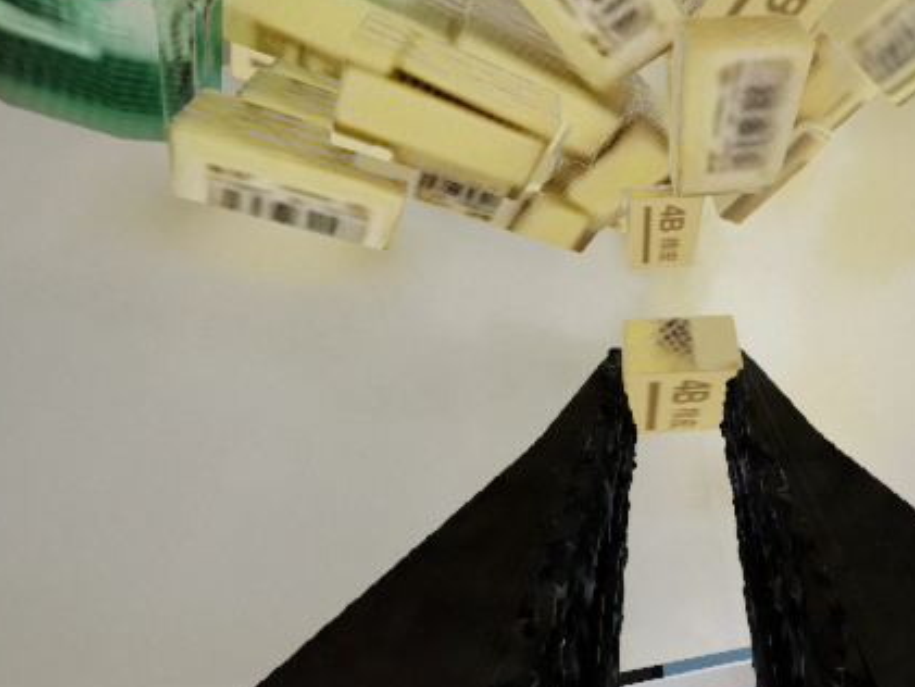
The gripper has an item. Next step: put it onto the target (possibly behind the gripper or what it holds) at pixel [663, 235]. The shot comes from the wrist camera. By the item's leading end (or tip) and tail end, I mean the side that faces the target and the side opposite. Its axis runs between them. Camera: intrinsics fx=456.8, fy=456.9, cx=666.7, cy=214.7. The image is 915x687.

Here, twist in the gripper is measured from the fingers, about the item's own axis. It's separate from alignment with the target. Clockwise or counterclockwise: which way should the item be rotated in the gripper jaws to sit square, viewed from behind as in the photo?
Counterclockwise
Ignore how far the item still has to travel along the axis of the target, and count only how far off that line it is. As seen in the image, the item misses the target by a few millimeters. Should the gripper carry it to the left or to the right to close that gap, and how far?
To the right, 2.4 mm
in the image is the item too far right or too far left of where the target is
too far left
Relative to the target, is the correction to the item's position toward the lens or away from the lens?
Toward the lens
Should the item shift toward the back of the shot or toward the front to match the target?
Toward the front
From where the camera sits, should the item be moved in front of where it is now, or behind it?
in front
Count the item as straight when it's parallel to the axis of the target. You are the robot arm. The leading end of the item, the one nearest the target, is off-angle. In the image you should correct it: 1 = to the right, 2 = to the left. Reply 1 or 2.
2
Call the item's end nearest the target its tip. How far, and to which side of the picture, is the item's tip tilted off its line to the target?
3° to the right
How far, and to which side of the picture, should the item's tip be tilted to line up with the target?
3° to the left
